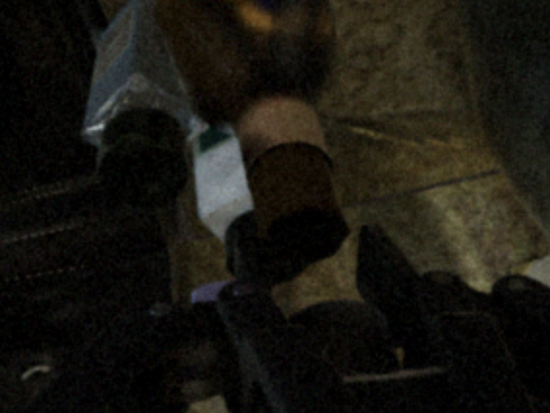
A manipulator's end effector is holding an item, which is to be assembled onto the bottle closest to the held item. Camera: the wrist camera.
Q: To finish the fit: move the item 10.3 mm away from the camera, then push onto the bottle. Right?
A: Not yet. That move goes the wrong way. Tilt the item's back end 6° away from the camera, pivoting on its leading end. Move the item 10.3 mm toward the camera. Then push it straight on.
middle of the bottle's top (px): (305, 237)
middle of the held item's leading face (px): (329, 335)
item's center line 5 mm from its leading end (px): (332, 350)
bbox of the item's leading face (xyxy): [271, 296, 386, 369]
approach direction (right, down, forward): [-0.02, -0.68, 0.73]
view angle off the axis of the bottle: 50°
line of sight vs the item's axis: 54°
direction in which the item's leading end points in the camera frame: [0.02, -0.60, 0.80]
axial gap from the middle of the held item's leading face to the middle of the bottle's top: 25.7 mm
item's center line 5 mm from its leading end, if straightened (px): (332, 351)
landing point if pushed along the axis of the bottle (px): (312, 260)
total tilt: 6°
